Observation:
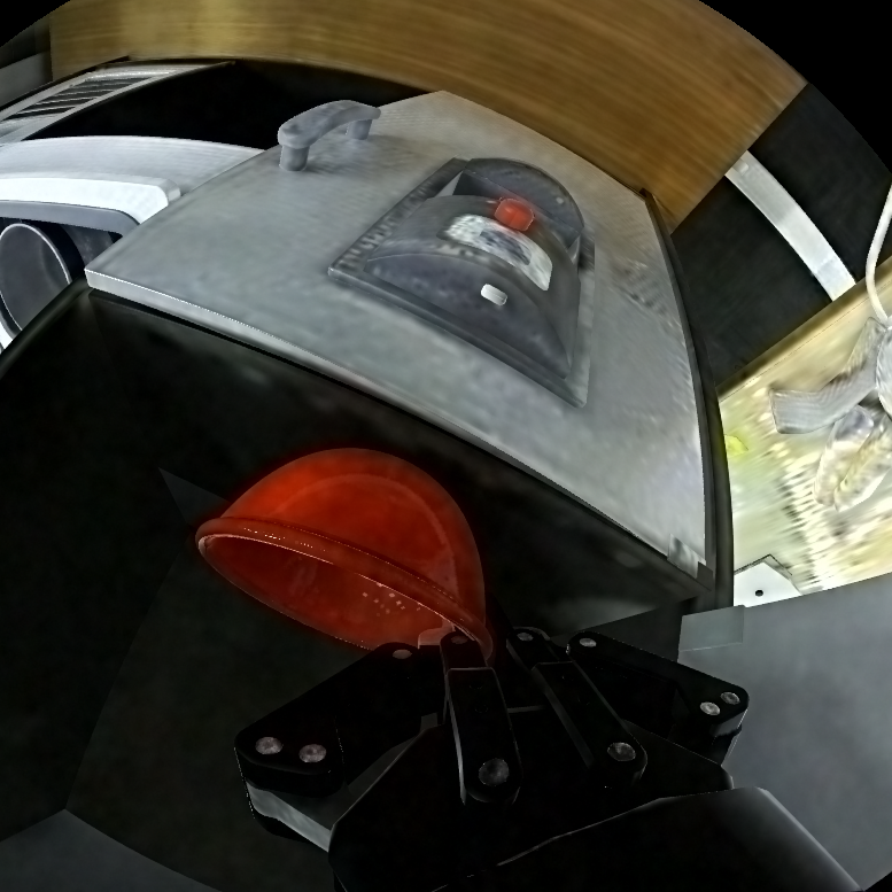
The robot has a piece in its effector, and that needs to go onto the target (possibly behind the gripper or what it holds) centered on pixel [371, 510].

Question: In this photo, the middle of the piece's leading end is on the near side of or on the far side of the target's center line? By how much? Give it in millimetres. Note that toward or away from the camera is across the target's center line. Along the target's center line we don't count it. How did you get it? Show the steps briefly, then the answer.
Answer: Leading end at x=385, y=493, target at x=371, y=510
Gap along the axis ≈ 4.2 mm
Pushed straight on, it lands at x=388, y=484
Its miss has a component of 30.9 px to the near side
Scale that way ≈ 1.08 px/mm
Offset = 30.9 / 1.08 = 28.6 mm
=> 28.6 mm to the near side
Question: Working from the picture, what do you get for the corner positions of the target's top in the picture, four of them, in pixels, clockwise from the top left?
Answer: x=86, y=294, x=714, y=591, x=536, y=641, x=158, y=467
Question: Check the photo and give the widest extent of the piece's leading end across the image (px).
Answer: 147
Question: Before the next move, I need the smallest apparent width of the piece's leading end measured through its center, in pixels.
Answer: 71
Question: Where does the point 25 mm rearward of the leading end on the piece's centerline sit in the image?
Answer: x=362, y=547
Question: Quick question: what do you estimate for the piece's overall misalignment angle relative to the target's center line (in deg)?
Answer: 1
